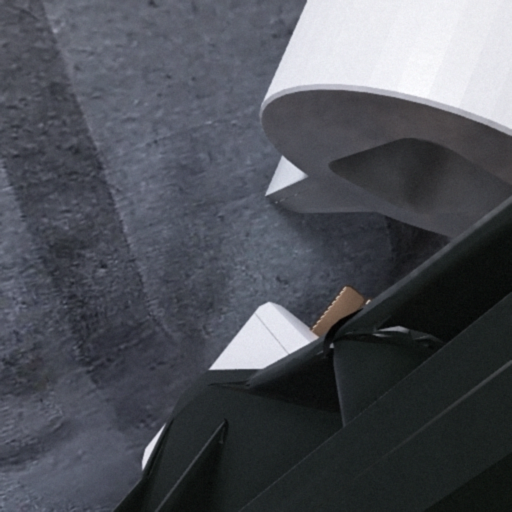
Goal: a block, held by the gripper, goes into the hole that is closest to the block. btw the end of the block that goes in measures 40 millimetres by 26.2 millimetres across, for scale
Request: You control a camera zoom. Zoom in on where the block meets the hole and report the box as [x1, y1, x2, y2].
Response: [242, 50, 512, 320]
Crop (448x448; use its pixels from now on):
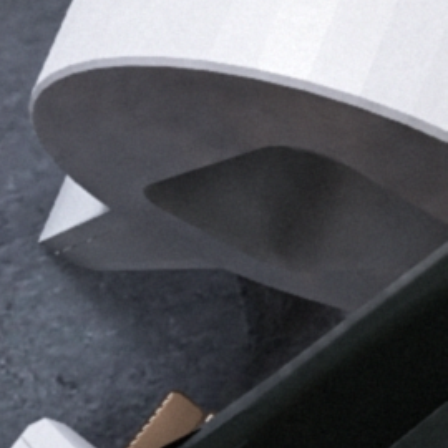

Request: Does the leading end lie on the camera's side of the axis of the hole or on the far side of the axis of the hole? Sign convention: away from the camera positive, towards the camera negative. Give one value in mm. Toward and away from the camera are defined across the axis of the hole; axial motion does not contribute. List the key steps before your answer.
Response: Leading end at (209,409), hole at (289,219)
Gap along the axis ≈ 26.0 mm
Pushed straight in, it lands at (281,231)
Its miss has a component of 13.8 px away from the camera
Scale that way ≈ 2.41 px/mm
Offset = 13.8 / 2.41 = 5.7 mm
So: +5.7

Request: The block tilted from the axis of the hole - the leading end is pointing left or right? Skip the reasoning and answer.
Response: right

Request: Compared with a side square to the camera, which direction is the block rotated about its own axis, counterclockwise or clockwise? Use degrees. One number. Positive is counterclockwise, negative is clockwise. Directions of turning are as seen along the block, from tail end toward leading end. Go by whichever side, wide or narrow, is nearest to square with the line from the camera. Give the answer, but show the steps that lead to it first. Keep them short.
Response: Across its leading end, its midline runs from (193,396) to (225,423)
Square to the camera, that would run from (190,395) to (228,424)
So it's rolled about 28° clockwise
So: -28

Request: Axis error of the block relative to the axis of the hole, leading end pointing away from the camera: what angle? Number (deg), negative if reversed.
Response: -1

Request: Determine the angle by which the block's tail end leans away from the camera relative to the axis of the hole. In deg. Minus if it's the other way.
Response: +1
